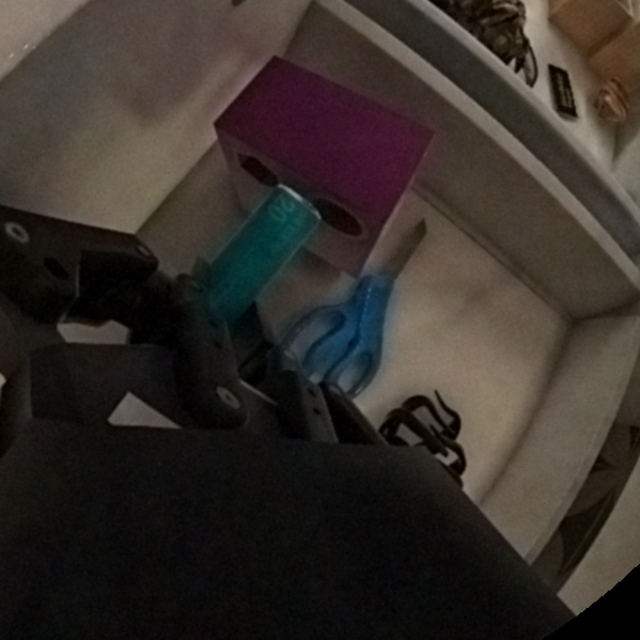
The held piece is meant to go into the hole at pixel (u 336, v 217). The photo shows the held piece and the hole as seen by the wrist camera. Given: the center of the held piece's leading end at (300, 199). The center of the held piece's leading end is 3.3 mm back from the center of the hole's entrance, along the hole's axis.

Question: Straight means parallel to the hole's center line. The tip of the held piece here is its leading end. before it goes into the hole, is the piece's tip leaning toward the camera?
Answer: yes

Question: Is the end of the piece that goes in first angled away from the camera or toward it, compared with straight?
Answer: toward

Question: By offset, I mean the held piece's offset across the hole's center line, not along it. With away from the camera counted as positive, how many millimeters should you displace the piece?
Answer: 2.9 mm

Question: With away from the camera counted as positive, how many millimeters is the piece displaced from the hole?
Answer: -2.9 mm

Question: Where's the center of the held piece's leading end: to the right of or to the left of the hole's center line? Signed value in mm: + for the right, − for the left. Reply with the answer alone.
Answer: -16.1

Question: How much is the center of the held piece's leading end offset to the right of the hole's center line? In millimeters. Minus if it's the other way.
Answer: -16.1

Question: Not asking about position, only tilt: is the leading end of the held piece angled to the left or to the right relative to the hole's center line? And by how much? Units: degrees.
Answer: right, 3°

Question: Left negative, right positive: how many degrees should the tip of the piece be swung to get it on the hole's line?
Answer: -3°
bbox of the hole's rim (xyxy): [310, 198, 362, 235]
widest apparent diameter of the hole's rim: 60 px
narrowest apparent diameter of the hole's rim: 21 px
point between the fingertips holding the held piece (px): (215, 299)
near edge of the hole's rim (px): (343, 209)
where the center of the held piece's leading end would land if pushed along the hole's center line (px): (305, 193)
